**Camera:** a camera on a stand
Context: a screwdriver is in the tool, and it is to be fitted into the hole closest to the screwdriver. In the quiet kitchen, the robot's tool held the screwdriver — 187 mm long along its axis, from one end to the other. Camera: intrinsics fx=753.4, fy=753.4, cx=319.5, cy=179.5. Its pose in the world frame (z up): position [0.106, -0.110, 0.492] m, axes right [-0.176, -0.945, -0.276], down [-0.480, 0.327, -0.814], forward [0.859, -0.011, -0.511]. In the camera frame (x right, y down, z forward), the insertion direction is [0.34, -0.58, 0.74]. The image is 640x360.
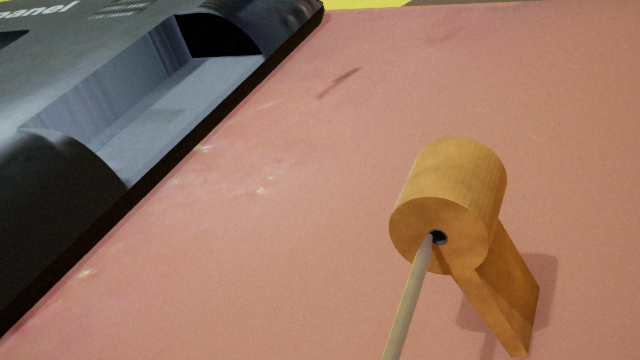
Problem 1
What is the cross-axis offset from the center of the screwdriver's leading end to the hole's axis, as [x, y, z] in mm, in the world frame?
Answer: [-1.1, -1.8, -0.6]

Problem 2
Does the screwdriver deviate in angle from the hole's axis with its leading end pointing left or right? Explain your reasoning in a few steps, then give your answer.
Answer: Leading end at (429, 235)
30 mm back along its center line: (404, 315)
If it were straight, that would be at (402, 311)
The difference has a component of 3.6 px right
At about 4.0 px/mm, that's 3.6 / 4.0 = 0.9 mm
Its tail end leans asin(0.9 / 30) = 2° that way, so its leading end points left
=> Left

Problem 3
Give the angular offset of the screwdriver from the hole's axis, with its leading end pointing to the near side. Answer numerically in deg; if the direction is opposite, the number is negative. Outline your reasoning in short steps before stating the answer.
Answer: Leading end at (429, 235)
30 mm back along its center line: (404, 315)
If it were straight, that would be at (402, 311)
The difference has a component of 3.6 px to the far side
At about 2.62 px/mm, that's 3.6 / 2.62 = 1.4 mm
Its tail end leans asin(1.4 / 30) = 3° that way, so its leading end points to the near side
=> 3

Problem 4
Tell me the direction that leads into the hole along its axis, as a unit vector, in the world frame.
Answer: [0.85, -0.52, 0.00]

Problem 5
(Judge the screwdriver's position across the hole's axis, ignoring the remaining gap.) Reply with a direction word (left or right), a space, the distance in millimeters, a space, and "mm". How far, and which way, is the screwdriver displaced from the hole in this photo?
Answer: left 2.2 mm
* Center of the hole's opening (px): (437, 237)
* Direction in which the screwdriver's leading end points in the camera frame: [0.32, -0.62, 0.71]
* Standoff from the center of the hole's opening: 0.2 mm
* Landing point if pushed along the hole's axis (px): (430, 235)
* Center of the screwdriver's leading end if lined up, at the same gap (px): (437, 237)
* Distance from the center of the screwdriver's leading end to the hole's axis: 2.2 mm
